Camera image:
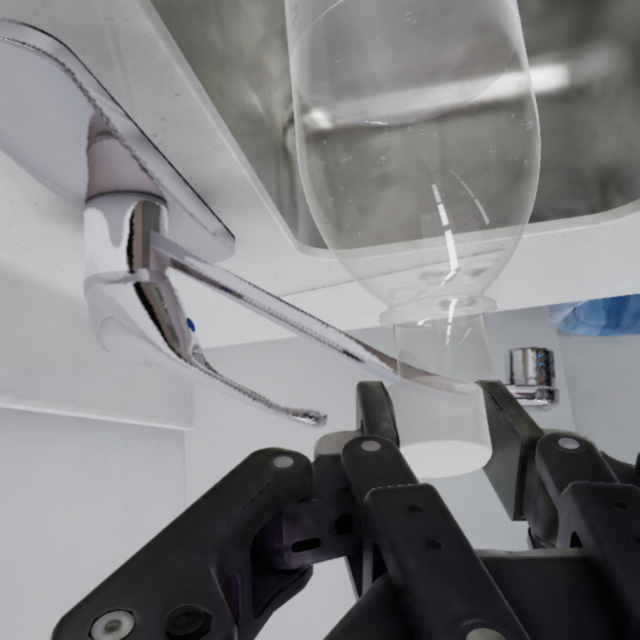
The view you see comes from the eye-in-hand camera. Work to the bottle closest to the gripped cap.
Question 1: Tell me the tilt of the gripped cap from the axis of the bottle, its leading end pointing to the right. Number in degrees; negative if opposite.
1
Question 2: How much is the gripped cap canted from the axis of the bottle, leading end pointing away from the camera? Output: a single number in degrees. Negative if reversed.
18
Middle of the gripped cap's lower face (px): (428, 399)
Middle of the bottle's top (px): (437, 317)
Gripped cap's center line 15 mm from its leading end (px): (434, 451)
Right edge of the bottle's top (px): (497, 310)
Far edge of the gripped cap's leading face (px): (432, 419)
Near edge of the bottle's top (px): (436, 303)
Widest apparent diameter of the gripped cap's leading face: 108 px
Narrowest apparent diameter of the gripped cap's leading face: 43 px
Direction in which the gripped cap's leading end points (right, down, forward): [-0.01, -0.85, 0.52]
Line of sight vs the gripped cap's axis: 66°
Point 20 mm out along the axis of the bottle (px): (447, 387)
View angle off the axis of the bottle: 77°
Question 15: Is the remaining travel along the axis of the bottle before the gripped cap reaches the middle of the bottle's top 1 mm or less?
No
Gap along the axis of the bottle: 22.7 mm
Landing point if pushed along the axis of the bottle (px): (418, 320)
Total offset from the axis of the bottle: 5.4 mm
